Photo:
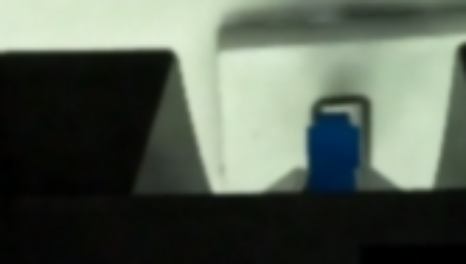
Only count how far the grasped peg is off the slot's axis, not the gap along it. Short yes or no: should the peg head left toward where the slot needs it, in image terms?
No
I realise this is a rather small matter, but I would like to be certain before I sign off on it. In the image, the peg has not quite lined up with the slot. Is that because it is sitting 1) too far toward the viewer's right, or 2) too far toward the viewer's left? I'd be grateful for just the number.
2
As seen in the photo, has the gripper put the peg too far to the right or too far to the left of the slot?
It has put it too far to the left.
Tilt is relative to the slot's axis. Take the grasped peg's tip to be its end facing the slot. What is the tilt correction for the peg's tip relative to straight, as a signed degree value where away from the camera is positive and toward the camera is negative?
-13.9°
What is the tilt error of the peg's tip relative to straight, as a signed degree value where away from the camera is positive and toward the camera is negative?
+13.9°
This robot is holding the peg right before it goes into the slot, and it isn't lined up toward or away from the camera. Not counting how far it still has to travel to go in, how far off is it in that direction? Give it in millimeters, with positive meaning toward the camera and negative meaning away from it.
+3 mm
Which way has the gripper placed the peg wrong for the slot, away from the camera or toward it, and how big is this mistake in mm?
Toward the camera, 3 mm.
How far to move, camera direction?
3 mm away from the camera.
